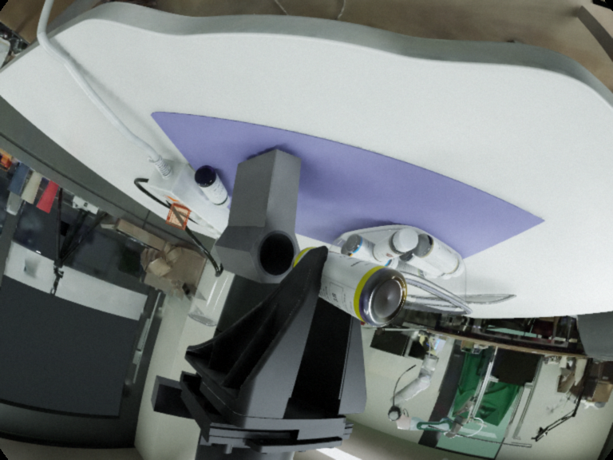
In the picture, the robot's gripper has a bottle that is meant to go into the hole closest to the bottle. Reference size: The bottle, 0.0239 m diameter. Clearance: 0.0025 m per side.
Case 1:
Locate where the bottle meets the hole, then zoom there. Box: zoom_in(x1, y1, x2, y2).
zoom_in(230, 190, 480, 440)
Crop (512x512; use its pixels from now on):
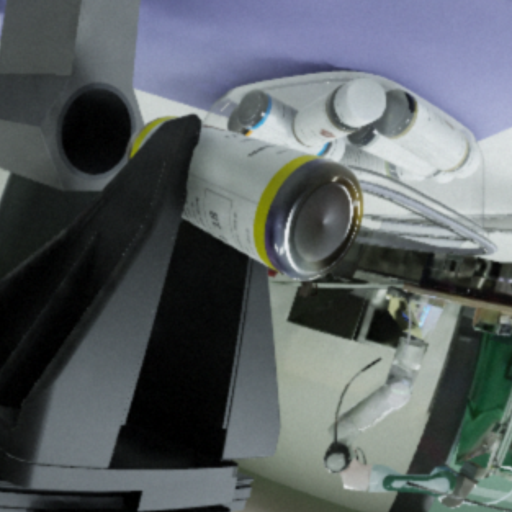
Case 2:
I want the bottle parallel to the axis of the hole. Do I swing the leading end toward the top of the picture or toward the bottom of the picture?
Down
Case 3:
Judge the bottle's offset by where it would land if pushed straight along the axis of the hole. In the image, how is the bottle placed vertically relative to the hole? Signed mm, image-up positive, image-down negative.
-3.1 mm
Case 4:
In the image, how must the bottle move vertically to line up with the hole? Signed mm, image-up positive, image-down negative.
+3.1 mm
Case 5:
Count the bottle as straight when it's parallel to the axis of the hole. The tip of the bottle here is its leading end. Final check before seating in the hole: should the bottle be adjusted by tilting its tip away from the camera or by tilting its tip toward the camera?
It should be adjusted by tilting its tip 13° toward the camera.
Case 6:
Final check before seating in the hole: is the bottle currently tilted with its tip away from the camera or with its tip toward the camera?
It is tilted with its tip 13° away from the camera.
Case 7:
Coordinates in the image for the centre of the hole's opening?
(98, 131)
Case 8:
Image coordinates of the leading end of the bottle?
(151, 151)
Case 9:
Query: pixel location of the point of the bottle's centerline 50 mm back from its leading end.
(259, 197)
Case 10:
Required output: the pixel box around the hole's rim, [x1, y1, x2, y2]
[61, 88, 131, 174]
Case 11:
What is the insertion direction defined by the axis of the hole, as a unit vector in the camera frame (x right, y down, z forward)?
[-0.68, -0.03, 0.74]
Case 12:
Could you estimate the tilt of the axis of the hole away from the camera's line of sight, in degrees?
37°
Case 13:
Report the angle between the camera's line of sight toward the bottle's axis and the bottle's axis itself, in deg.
30°
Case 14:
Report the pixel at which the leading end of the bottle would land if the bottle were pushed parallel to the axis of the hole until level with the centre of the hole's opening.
(95, 140)
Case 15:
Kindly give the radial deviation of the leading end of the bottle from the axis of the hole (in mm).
3.2 mm
